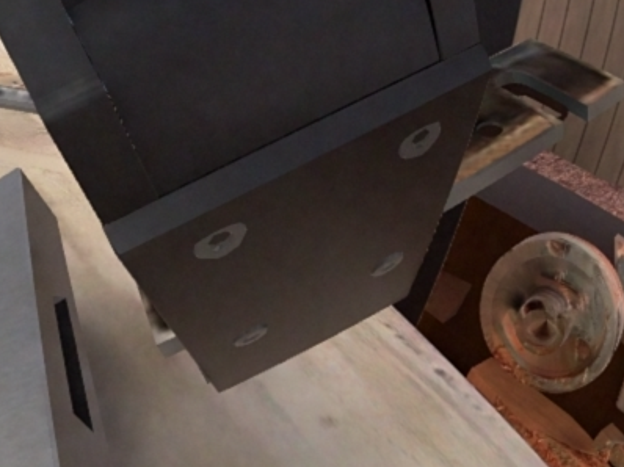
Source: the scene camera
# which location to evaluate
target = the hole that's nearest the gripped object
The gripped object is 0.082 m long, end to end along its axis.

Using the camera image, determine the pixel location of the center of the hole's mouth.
[69, 347]
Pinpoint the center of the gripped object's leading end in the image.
[139, 287]
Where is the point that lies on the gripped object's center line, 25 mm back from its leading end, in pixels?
[298, 205]
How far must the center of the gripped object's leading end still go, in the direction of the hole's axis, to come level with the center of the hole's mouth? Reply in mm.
13.1 mm
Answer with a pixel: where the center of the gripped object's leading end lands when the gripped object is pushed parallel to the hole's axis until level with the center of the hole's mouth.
[59, 331]
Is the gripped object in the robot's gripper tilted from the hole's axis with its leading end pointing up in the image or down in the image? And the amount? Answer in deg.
3 degrees up
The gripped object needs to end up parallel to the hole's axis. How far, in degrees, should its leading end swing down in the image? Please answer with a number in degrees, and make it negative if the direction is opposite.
3
